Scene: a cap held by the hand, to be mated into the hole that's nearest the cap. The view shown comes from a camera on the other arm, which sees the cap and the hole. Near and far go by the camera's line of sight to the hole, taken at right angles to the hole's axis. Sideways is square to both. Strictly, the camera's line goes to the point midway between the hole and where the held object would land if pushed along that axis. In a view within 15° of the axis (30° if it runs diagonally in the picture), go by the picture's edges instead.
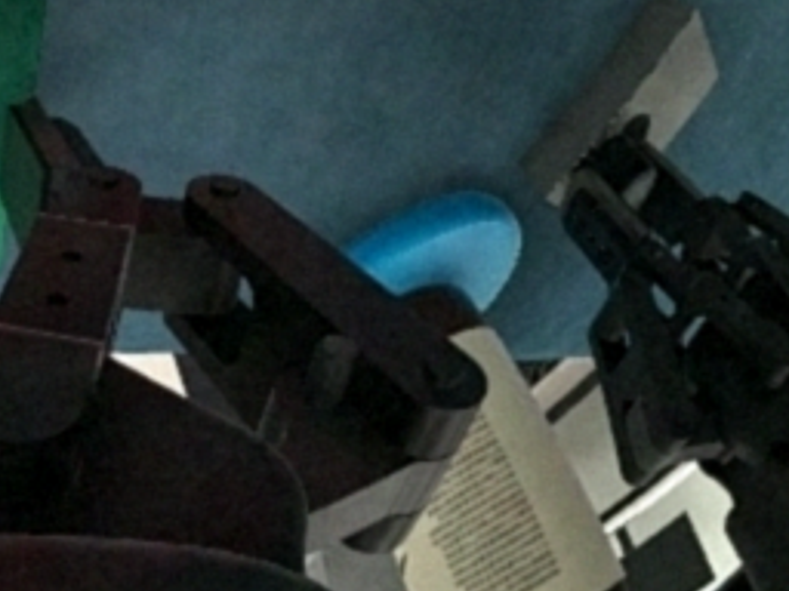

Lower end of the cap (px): [599, 166]
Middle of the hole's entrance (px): [622, 149]
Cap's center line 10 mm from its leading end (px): [615, 184]
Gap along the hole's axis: 1.5 mm
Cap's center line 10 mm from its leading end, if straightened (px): [614, 185]
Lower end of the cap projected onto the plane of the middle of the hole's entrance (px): [597, 163]
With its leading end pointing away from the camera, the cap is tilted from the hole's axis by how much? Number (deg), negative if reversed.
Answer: -0.9
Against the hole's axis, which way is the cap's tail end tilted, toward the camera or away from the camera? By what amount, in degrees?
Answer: Away, 0.9 deg
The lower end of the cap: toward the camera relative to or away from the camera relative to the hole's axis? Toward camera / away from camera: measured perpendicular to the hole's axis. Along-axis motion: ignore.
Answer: Toward
